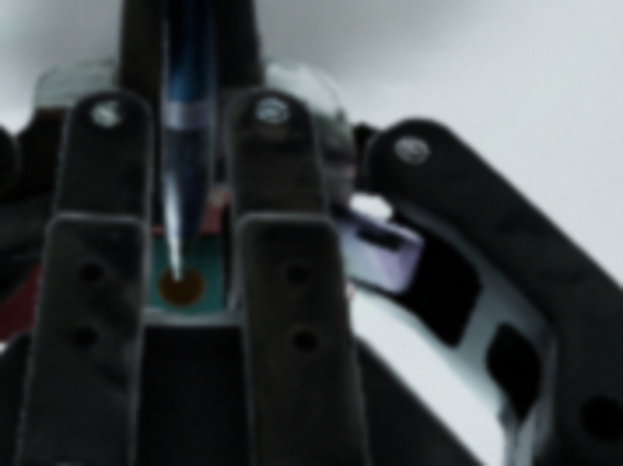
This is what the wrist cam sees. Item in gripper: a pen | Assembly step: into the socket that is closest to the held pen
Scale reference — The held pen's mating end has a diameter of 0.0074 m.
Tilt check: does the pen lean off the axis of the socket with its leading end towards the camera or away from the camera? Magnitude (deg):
Towards, 9°
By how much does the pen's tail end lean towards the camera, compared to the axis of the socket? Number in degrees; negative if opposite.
-9
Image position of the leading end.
(179, 274)
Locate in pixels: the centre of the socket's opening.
(181, 285)
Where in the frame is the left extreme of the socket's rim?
(158, 284)
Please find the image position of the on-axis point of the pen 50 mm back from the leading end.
(186, 87)
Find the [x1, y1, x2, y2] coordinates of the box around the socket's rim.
[158, 266, 203, 305]
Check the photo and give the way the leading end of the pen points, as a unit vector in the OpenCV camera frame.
[0.02, 0.67, 0.74]
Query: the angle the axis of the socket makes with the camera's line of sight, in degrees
30°
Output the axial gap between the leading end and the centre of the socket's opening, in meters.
0.005 m
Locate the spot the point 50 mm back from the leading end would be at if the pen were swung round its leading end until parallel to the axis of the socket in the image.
(187, 121)
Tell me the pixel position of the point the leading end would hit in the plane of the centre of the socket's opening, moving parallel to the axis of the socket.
(178, 286)
